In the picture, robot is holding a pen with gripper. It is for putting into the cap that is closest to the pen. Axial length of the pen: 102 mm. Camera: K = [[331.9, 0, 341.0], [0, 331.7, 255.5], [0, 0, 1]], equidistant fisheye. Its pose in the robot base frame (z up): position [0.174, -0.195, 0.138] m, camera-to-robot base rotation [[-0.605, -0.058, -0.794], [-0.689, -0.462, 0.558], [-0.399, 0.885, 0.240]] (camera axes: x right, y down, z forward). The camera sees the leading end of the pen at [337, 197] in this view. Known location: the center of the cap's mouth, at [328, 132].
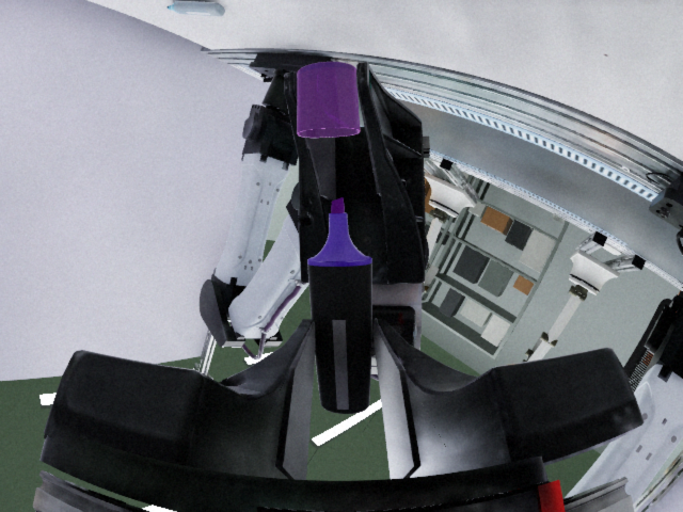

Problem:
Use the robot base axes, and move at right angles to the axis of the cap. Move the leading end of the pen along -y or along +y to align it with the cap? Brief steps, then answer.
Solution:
Move right ≈ -3.1 mm, along [-0.62, -0.66, -0.42]
Move to the far side ≈ 0.5 mm, along [-0.77, 0.62, 0.14]
y: -3.1 × -0.66 + 0.5 × 0.62 = 2.4 mm
=> +y
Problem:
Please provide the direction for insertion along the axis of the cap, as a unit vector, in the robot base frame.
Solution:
[0.17, 0.41, -0.90]
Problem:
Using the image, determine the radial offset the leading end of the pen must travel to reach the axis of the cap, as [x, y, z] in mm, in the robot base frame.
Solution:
[1.5, 2.4, 1.4]
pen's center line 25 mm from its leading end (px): [339, 256]
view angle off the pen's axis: 89°
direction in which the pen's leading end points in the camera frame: [-0.03, -0.99, -0.16]
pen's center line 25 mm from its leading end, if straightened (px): [339, 256]
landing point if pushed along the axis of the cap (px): [335, 132]
